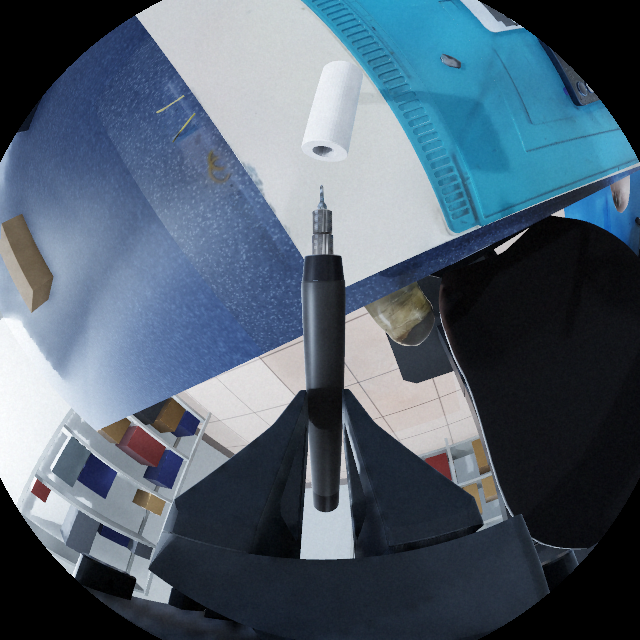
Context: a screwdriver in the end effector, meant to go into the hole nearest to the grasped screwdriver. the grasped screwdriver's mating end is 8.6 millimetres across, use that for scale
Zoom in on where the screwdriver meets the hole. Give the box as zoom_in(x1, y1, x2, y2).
zoom_in(260, 100, 410, 250)
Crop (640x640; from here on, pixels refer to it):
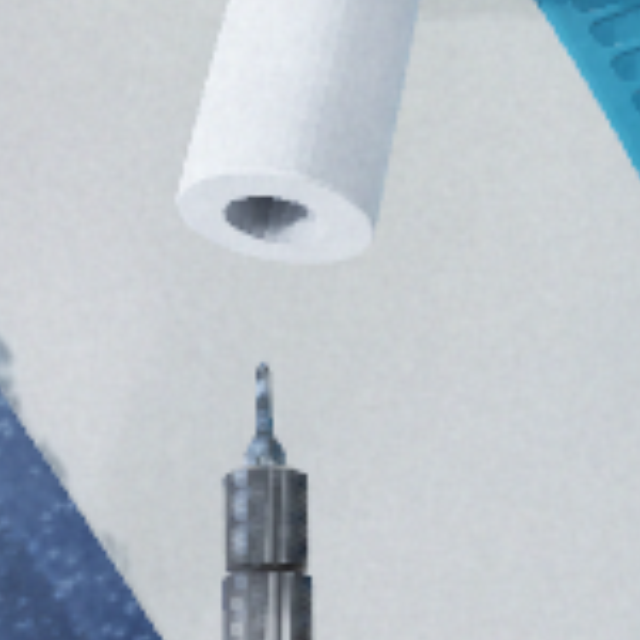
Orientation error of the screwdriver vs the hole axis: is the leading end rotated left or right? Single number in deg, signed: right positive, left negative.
-11
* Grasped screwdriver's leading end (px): [263, 361]
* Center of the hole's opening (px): [274, 221]
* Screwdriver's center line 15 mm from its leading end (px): [265, 507]
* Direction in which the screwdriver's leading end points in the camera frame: [-0.02, -0.98, -0.21]
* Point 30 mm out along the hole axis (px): [218, 493]
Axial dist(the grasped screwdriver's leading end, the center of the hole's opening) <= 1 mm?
No
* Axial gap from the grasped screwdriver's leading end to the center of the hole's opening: 15.8 mm
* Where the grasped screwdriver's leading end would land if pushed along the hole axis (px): [291, 224]
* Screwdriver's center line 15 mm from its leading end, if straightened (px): [234, 504]
